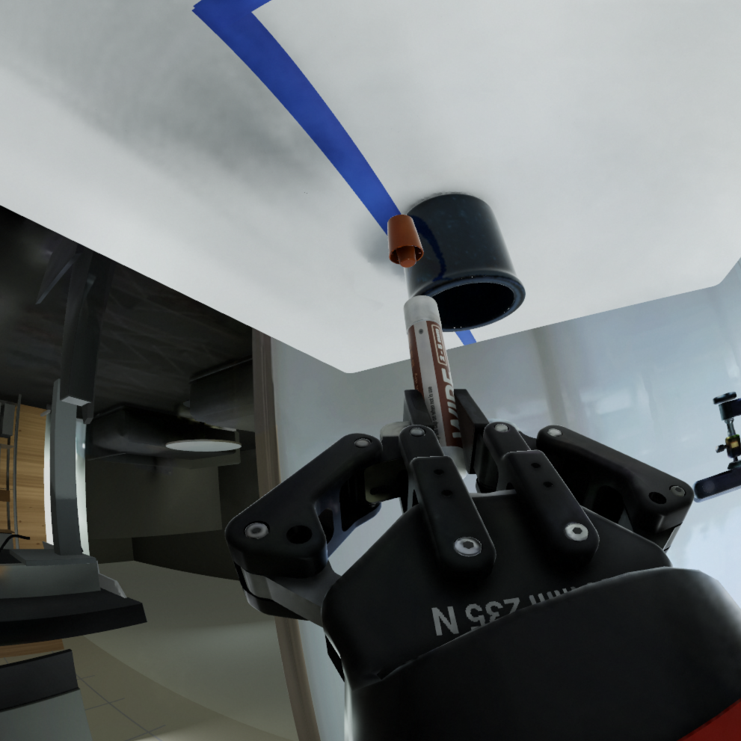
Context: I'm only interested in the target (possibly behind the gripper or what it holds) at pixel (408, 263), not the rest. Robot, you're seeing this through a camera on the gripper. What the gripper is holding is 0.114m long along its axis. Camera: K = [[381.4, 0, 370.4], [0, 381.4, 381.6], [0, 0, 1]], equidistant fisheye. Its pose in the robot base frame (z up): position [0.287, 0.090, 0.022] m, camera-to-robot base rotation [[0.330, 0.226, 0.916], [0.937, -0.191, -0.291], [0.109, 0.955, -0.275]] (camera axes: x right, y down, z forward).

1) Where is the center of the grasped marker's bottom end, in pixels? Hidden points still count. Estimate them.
(420, 307)

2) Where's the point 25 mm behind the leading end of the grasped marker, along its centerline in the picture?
(426, 344)

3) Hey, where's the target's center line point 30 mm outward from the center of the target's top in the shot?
(417, 314)

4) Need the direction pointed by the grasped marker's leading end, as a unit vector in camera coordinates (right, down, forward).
[-0.05, -0.85, 0.53]

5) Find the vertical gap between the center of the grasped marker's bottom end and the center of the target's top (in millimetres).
22

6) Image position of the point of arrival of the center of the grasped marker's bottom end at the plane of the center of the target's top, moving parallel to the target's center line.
(413, 272)

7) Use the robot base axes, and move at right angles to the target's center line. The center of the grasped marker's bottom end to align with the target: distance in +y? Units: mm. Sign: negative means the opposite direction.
-1

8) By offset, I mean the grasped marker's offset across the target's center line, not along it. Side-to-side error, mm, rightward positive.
2 mm

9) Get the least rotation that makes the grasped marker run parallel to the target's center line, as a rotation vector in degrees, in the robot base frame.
[2, 16, 0]

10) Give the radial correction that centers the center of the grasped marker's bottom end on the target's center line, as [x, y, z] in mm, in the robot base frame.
[-9.5, -0.7, 0.0]

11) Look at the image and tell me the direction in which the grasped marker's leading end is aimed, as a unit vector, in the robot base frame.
[0.28, -0.04, -0.96]

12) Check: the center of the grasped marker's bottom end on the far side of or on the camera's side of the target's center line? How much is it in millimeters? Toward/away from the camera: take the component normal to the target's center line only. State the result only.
9 mm to the far side

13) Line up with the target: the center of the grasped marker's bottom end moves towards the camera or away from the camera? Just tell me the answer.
Towards

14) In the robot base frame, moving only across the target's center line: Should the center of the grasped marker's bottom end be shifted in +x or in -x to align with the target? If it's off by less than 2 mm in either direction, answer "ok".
-x

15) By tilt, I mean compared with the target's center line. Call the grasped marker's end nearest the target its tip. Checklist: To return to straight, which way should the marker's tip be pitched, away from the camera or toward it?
The tip should be pitched 16° toward the camera.

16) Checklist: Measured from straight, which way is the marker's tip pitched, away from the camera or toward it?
The tip is pitched 16° away from the camera.
